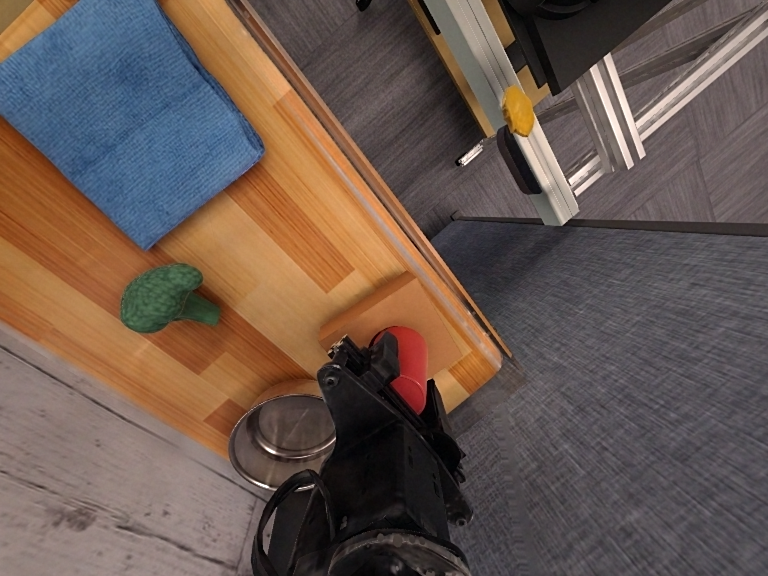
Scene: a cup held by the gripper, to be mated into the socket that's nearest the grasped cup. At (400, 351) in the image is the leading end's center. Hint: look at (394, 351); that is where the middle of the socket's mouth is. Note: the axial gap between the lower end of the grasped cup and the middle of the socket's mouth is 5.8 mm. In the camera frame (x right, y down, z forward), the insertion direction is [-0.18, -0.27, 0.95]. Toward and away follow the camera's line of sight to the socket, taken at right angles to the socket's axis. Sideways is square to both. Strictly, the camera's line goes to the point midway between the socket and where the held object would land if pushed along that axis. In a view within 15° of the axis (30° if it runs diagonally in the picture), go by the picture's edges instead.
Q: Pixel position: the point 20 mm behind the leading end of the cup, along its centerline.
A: (399, 366)
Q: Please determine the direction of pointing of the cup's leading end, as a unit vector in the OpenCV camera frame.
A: [0.09, -0.28, 0.96]
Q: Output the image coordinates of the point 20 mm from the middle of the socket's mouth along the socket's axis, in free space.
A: (400, 365)
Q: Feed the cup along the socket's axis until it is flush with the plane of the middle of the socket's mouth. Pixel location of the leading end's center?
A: (398, 348)
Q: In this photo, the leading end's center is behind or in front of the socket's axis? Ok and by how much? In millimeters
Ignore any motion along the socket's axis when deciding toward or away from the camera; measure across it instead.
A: 1.3 mm in front
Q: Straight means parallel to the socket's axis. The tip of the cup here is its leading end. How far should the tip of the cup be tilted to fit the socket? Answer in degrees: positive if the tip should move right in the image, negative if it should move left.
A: -14.1°
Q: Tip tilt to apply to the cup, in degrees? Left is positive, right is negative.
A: +14.1°
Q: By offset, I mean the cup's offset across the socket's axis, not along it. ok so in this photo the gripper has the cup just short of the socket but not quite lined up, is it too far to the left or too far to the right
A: too far to the right
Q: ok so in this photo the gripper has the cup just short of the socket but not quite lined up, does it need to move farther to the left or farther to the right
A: farther to the left
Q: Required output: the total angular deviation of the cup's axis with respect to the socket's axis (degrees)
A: 15.3
